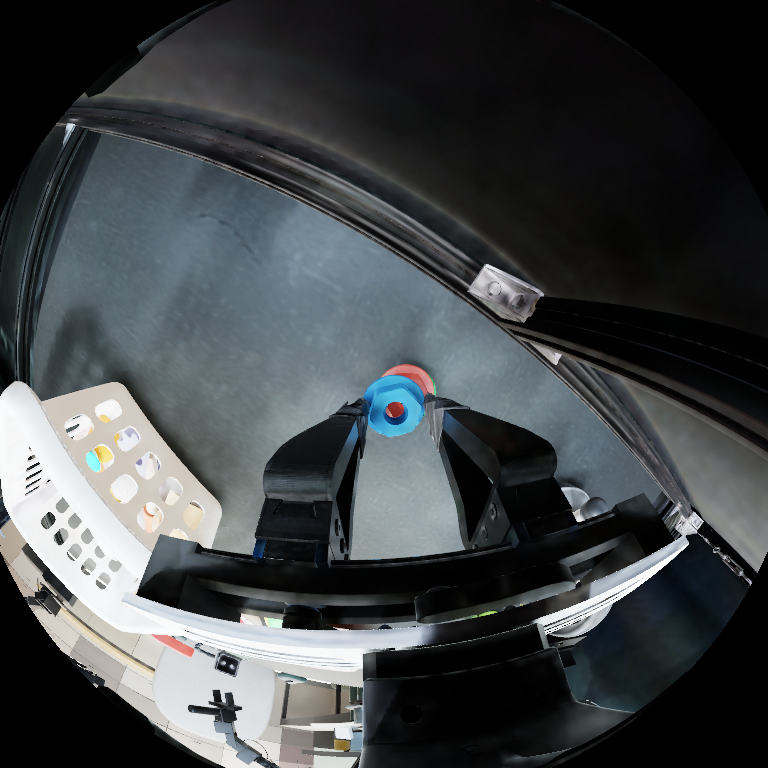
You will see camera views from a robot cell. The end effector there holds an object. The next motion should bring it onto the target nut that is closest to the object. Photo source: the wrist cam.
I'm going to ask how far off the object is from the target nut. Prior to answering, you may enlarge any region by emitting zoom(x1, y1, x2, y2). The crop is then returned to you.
zoom(330, 310, 470, 450)
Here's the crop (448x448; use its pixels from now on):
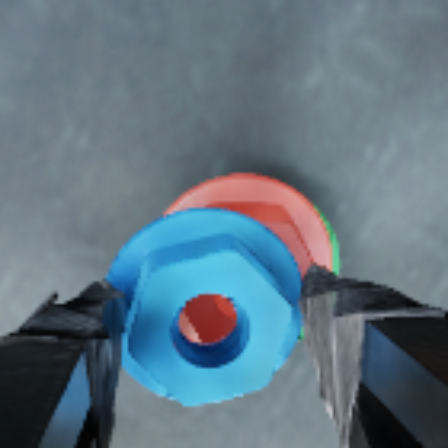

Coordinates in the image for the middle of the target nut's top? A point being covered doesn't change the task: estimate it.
[248, 287]

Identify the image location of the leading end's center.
[203, 305]

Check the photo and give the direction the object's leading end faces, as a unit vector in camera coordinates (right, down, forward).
[-0.06, -0.24, 0.97]

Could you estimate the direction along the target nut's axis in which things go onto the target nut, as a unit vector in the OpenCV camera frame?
[-0.05, -0.31, 0.95]

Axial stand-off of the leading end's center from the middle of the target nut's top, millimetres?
3 mm

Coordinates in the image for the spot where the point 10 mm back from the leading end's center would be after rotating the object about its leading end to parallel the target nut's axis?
[208, 329]

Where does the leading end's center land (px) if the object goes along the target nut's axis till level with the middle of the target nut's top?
[202, 298]

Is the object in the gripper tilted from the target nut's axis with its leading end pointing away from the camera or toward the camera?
Away

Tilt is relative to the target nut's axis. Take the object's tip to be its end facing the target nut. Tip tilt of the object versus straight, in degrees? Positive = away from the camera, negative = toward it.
+4°

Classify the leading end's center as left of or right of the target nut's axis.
Left

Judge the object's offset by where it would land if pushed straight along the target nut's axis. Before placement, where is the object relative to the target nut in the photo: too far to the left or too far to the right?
It's too far to the left.
